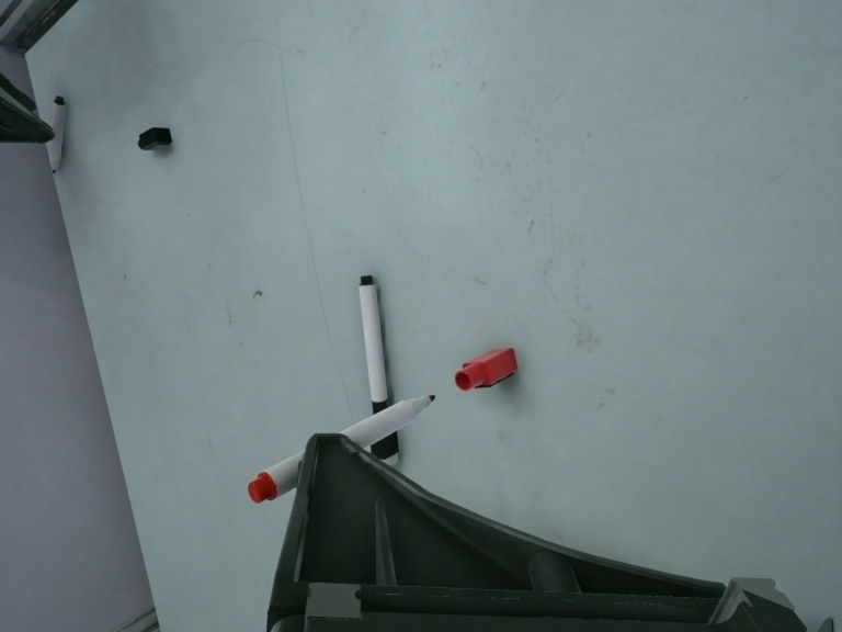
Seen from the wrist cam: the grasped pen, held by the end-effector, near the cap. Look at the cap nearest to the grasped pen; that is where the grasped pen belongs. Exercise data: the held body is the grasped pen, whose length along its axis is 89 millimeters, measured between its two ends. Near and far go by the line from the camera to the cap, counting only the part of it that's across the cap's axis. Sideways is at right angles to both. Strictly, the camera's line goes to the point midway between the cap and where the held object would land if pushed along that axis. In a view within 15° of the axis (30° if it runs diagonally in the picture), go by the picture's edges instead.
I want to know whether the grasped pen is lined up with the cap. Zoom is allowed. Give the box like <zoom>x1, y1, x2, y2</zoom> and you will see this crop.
<zoom>370, 320, 480, 430</zoom>
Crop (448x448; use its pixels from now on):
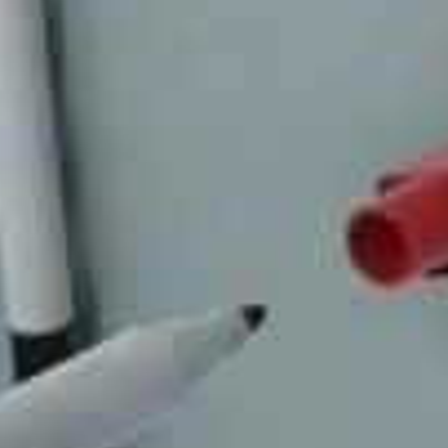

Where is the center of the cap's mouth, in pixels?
[378, 247]

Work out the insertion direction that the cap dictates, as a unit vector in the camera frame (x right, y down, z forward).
[0.64, -0.22, 0.74]

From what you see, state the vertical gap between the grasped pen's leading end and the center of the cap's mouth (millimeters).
9.9

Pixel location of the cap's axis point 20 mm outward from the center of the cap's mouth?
[260, 309]

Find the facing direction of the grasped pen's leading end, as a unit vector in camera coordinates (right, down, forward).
[0.63, -0.22, 0.75]

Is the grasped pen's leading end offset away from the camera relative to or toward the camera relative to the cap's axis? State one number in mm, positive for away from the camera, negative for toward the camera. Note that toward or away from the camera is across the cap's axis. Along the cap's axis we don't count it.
+9.8

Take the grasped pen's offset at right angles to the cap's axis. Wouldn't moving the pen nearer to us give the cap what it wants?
Yes

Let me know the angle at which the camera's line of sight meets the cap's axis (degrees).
41

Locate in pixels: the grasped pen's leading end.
[262, 311]

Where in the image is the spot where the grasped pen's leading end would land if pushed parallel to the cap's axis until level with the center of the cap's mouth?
[319, 280]
